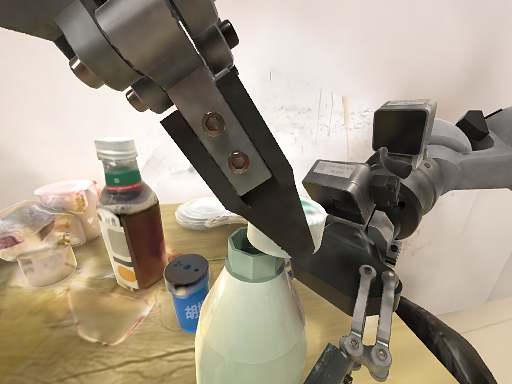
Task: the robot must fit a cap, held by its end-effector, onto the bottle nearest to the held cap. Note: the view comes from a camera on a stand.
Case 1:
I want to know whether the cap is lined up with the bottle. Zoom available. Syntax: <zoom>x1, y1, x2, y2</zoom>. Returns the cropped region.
<zoom>220, 160, 410, 350</zoom>
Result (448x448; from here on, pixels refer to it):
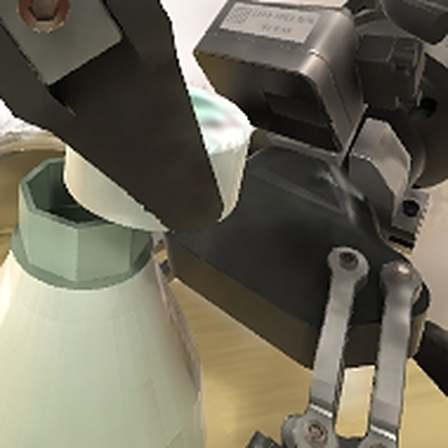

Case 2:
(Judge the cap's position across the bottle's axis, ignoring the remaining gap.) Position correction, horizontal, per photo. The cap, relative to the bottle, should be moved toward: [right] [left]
Left

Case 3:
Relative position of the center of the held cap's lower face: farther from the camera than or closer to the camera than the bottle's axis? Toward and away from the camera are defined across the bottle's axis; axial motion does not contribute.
closer

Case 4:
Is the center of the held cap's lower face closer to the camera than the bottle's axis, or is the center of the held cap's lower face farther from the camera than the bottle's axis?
closer

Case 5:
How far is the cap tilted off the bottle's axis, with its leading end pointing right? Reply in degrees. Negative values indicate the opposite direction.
-2.9

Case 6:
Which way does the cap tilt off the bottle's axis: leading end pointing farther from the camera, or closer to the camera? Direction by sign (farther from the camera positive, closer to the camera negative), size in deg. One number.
-1.7

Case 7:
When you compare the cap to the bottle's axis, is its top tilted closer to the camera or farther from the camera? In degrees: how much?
farther, 1.7°

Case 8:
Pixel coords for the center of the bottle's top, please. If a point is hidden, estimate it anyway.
[84, 186]

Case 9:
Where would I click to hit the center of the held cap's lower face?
[149, 182]

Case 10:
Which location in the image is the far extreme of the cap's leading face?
[146, 143]

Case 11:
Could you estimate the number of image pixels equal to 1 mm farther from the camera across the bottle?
3.0

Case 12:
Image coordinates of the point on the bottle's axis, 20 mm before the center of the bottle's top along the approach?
[87, 88]

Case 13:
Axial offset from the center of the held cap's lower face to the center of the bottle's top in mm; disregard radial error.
4.0 mm

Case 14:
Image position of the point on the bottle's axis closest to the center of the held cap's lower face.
[85, 168]

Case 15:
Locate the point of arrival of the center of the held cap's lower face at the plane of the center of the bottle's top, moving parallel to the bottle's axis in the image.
[147, 201]
